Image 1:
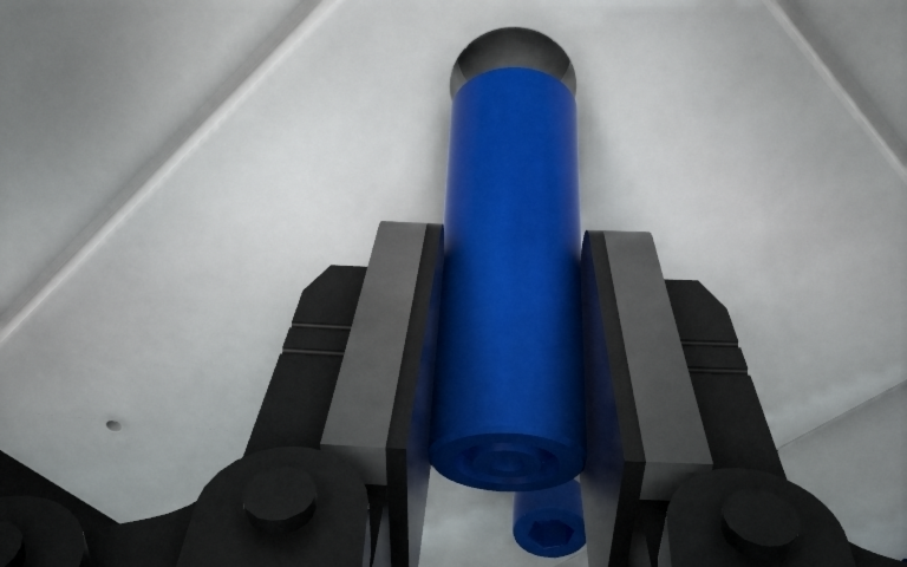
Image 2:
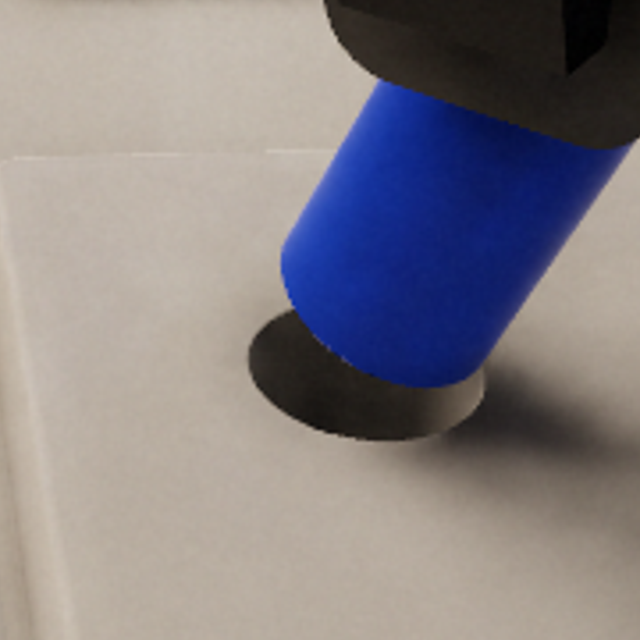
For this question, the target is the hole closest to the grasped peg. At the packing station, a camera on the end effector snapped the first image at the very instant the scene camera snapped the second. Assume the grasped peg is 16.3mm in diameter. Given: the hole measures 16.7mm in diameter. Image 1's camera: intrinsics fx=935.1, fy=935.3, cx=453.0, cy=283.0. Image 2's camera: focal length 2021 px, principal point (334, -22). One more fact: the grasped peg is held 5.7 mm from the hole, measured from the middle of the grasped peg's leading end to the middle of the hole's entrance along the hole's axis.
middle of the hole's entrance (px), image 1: (512, 89)
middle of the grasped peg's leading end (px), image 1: (513, 111)
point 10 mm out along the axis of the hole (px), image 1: (511, 122)
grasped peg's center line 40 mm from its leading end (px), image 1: (508, 387)
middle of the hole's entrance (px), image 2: (366, 365)
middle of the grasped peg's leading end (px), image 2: (383, 300)
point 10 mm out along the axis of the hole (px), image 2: (382, 246)
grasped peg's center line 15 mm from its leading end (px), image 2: (478, 151)
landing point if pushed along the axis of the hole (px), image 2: (374, 367)
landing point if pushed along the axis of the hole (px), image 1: (514, 92)
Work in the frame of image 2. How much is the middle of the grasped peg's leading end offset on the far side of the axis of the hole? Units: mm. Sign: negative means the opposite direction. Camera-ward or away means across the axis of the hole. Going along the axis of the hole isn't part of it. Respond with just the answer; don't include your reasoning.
0.0
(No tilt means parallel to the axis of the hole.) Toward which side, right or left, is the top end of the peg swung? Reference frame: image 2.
right
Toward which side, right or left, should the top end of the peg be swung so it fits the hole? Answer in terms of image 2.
left
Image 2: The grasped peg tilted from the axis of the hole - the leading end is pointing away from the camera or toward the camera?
away
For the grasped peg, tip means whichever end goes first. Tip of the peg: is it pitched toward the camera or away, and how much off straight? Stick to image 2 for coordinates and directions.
Away, 9°
